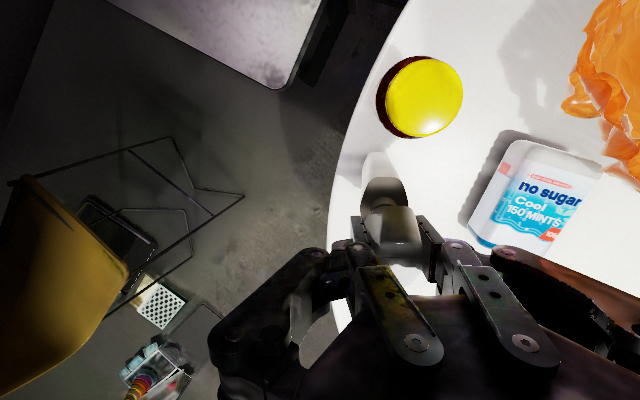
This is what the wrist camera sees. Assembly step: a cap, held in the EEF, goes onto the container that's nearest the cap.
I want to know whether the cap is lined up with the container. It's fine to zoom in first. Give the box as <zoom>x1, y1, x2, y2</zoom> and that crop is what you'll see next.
<zoom>330, 160, 460, 290</zoom>
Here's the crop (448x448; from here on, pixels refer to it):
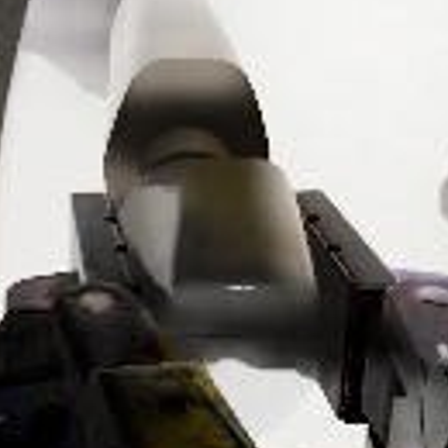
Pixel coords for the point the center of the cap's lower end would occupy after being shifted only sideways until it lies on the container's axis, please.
(200, 240)
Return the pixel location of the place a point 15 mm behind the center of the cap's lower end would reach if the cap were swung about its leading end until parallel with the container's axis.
(208, 295)
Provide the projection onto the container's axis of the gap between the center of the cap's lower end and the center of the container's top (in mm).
18.6
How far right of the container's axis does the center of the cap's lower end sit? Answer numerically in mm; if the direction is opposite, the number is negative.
-0.4
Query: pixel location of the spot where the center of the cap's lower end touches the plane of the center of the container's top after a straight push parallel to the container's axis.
(191, 205)
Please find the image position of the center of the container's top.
(192, 195)
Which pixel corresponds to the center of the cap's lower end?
(200, 251)
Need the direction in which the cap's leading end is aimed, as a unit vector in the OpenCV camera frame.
[0.01, -0.71, 0.70]
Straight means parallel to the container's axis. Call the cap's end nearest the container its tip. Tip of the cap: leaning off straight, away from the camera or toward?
Toward
